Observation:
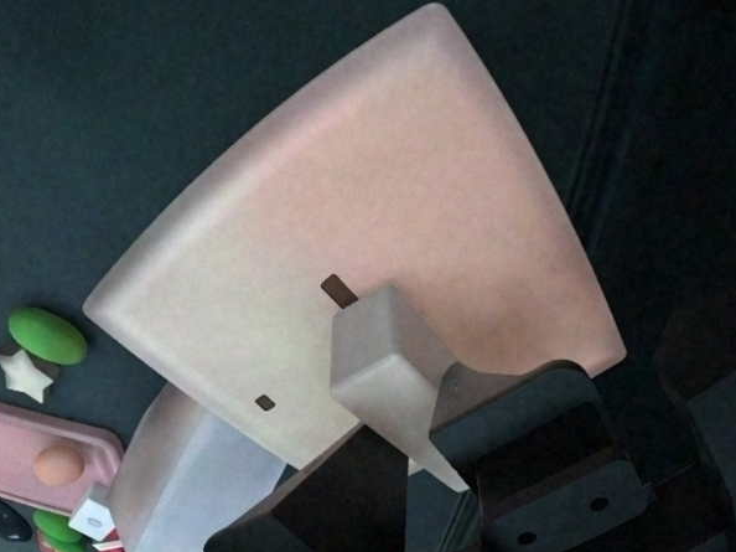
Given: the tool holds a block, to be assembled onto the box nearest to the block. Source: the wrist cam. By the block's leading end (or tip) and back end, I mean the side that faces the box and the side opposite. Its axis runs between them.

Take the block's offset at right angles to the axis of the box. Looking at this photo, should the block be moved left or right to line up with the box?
It should be moved left.
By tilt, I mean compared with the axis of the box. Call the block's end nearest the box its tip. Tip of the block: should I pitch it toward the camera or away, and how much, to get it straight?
Away, 2°
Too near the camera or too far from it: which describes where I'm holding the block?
Too far from it.
